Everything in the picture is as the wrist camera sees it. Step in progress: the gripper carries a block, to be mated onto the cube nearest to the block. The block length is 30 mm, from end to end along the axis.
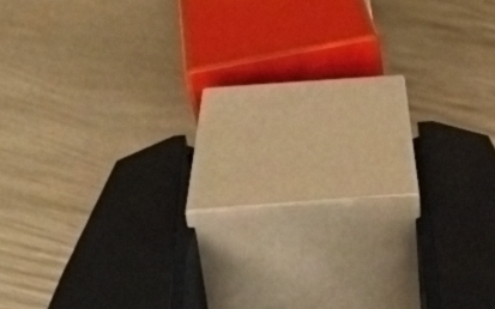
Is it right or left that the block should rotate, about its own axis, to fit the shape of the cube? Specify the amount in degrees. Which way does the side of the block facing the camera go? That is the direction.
left, 4°
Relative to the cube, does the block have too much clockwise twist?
Yes.
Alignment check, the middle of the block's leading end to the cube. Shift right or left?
left
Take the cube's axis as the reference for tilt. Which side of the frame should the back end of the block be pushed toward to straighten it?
Right
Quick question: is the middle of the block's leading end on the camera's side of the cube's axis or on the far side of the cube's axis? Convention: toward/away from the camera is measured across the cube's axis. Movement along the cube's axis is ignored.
far side
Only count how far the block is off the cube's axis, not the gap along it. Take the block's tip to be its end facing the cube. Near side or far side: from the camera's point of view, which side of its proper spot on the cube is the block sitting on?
Far side
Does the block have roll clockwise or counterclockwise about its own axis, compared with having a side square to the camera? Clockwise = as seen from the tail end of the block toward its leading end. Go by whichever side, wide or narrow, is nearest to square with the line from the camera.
counterclockwise
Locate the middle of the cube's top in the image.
(297, 133)
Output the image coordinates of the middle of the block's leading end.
(312, 163)
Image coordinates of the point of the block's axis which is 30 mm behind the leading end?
(313, 293)
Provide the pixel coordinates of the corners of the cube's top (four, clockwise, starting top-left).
(180, 71), (380, 34), (401, 188), (220, 224)
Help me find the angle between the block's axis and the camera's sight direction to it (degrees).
35°
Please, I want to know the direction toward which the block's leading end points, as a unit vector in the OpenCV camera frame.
[-0.09, -0.58, 0.81]
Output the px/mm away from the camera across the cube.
5.4
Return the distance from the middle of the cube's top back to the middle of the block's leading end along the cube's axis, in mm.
6.2 mm
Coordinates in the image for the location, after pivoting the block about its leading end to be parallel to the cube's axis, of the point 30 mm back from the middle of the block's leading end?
(340, 290)
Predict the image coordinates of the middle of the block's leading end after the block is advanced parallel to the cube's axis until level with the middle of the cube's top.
(308, 141)
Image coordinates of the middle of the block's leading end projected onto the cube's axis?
(301, 155)
